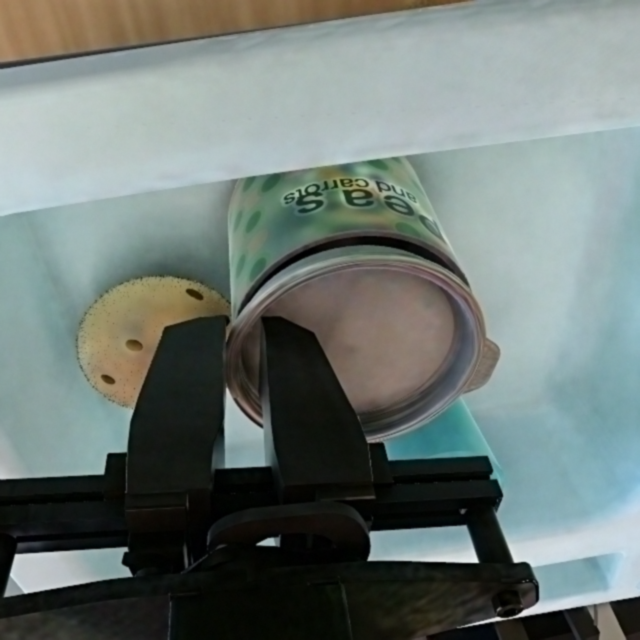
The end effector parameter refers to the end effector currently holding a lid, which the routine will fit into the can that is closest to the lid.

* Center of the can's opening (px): (354, 332)
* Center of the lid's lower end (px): (351, 339)
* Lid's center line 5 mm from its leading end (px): (354, 352)
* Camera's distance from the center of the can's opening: 17.2 cm
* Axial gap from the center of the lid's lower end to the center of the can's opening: 0.2 cm
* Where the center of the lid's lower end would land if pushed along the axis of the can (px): (349, 333)
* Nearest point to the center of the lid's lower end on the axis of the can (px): (356, 339)

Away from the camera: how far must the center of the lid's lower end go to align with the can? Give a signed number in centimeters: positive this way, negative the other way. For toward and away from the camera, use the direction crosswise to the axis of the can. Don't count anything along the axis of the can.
0.0
